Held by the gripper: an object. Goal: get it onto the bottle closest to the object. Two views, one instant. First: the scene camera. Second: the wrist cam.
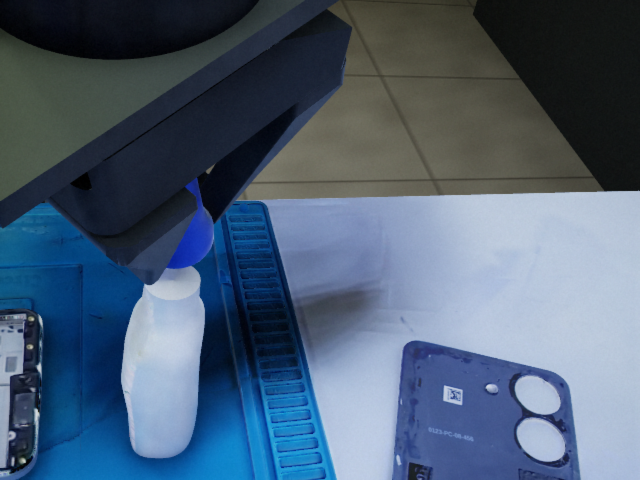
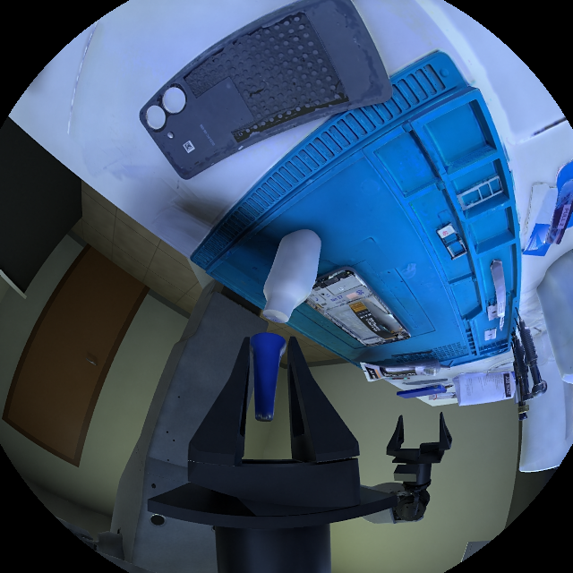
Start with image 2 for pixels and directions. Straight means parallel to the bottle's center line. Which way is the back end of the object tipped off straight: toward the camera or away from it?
The back end is tipped toward the camera.

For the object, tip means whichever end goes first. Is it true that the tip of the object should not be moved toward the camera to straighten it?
No

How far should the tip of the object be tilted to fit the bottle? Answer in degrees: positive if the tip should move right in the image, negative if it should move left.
+10°

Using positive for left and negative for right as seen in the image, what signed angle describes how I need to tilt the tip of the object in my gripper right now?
-10°
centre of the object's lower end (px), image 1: (176, 238)
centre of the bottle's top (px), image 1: (173, 280)
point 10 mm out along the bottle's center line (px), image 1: (173, 258)
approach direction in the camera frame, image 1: [-0.16, 0.73, 0.67]
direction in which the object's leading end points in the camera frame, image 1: [-0.16, 0.54, 0.83]
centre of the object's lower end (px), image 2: (268, 341)
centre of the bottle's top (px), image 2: (275, 316)
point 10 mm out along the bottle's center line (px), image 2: (272, 329)
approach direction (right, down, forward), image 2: [0.22, -0.79, 0.57]
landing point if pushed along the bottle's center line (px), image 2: (275, 316)
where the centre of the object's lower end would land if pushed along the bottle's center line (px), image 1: (174, 280)

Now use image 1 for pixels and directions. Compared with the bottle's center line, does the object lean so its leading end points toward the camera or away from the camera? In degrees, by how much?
away, 14°

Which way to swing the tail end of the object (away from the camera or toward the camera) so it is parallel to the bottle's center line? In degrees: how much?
away, 14°
